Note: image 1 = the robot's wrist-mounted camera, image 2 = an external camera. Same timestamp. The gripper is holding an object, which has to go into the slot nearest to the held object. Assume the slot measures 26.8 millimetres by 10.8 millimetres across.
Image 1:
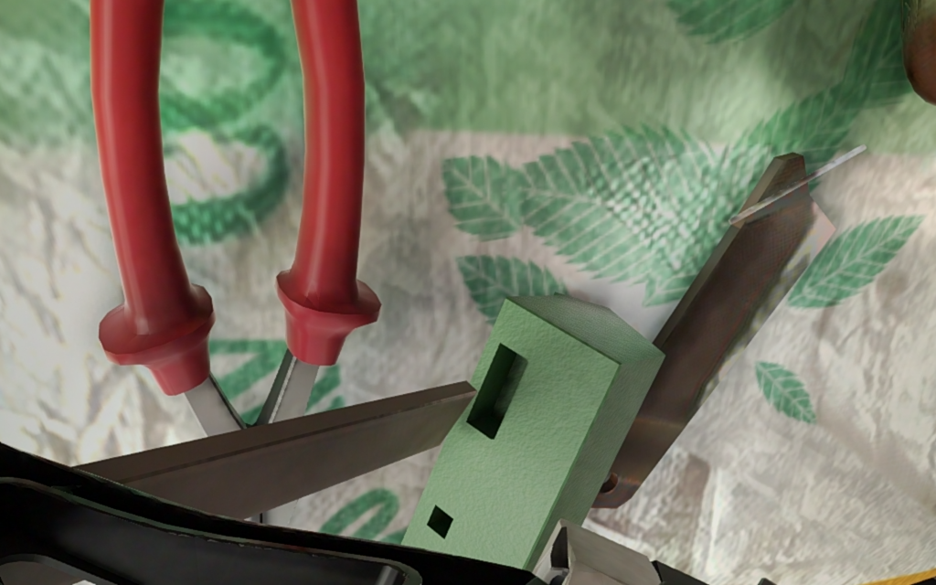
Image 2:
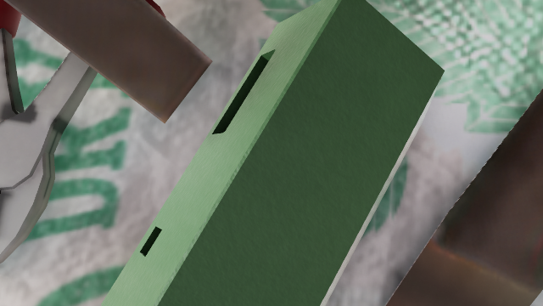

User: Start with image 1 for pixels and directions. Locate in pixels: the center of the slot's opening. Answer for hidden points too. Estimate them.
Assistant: (496, 392)
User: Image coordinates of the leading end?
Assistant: (453, 413)
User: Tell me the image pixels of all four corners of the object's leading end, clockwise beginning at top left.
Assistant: (466, 380), (479, 391), (439, 446), (428, 435)
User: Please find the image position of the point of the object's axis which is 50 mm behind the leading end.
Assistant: (349, 445)
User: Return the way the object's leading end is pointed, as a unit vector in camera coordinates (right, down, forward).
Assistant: [0.46, -0.01, 0.89]
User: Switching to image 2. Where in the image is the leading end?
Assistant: (188, 92)
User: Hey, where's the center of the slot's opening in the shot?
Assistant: (243, 91)
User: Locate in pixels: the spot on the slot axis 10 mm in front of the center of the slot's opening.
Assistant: (213, 69)
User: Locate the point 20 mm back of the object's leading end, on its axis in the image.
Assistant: (127, 42)
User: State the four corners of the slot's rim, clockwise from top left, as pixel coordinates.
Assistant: (261, 55), (276, 48), (224, 132), (211, 134)
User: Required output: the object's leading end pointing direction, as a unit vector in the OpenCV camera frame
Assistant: [0.70, 0.58, 0.41]
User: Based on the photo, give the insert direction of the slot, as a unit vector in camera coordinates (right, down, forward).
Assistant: [0.77, 0.55, 0.33]
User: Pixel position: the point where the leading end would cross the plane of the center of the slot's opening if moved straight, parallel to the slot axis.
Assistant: (223, 117)
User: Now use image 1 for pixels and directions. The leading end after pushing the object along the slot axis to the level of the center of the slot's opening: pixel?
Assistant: (475, 408)
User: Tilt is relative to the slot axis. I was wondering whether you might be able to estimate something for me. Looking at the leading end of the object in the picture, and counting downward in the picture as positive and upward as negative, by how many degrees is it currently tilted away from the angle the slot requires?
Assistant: -2°
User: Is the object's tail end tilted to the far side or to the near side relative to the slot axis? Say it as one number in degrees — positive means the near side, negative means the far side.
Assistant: +6
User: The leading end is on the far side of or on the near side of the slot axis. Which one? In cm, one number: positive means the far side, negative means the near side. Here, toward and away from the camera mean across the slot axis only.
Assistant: +0.83
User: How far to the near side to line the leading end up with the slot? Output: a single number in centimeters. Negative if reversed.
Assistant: +0.83
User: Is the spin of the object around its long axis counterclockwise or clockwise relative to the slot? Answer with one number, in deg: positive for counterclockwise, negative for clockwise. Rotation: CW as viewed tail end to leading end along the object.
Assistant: -11
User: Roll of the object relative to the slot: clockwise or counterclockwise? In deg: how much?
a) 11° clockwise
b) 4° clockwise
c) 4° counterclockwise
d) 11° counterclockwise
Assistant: a
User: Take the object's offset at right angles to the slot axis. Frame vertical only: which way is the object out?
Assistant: Toward the bottom
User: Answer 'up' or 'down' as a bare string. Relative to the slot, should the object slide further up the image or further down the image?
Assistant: up
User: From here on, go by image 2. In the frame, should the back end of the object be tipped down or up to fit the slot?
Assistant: down
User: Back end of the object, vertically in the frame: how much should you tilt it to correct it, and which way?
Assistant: 4°, down
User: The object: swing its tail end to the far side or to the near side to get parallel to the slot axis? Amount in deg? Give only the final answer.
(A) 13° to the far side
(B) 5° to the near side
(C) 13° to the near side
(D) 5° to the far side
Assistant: D
